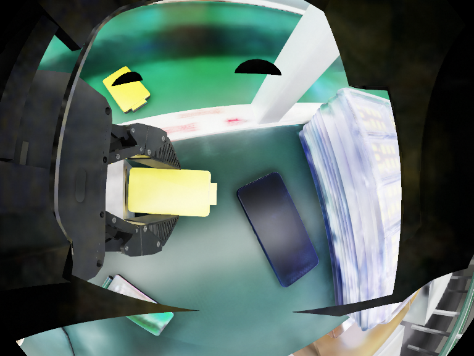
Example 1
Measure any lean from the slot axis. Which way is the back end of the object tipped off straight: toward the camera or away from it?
The back end is tipped toward the camera.

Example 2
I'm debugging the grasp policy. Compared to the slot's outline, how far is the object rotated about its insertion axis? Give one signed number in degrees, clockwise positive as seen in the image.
-9°

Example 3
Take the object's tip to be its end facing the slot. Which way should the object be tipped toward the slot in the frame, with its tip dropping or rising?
dropping

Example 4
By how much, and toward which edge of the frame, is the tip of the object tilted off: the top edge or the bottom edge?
6° toward the top edge

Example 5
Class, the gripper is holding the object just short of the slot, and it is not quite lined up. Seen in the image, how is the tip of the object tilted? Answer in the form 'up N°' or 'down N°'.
up 6°
